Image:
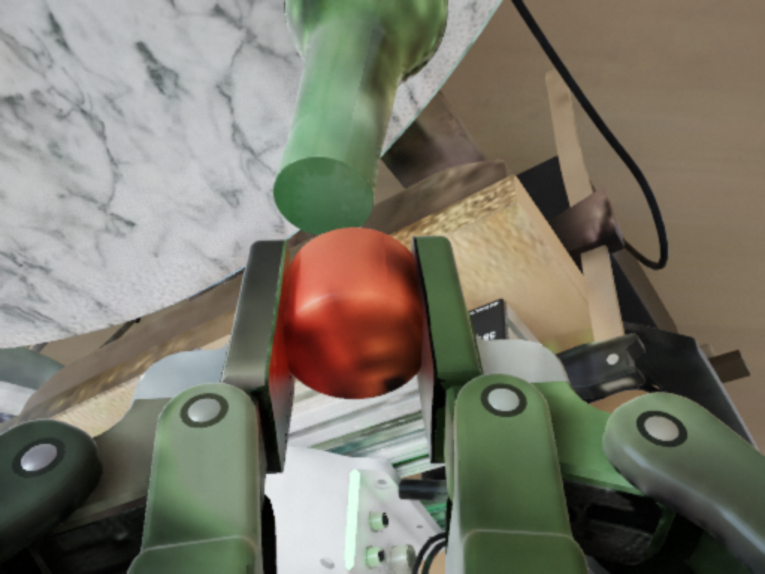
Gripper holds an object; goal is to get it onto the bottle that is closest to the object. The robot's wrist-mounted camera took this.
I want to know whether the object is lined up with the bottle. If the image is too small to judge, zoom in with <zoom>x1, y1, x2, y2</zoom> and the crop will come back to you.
<zoom>180, 70, 550, 440</zoom>
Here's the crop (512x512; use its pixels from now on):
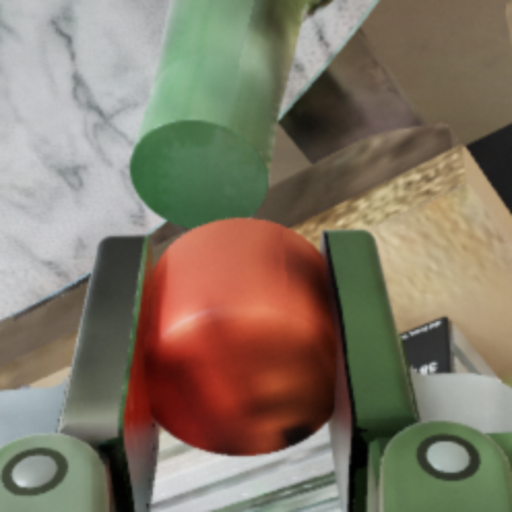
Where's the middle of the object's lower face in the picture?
x=242, y=295
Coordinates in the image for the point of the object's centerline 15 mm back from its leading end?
x=244, y=371
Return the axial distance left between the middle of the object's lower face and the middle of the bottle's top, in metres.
0.0234 m
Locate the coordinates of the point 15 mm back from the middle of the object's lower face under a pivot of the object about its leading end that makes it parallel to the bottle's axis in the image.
x=229, y=382
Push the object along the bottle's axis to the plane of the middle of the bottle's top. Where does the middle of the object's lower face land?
x=259, y=185
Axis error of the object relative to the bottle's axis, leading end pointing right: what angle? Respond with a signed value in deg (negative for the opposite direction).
-6
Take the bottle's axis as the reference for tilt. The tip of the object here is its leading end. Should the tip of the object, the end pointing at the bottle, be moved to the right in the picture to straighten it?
Yes
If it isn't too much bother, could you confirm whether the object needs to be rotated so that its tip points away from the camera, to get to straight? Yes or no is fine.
No
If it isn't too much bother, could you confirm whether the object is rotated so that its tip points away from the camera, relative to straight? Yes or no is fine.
Yes
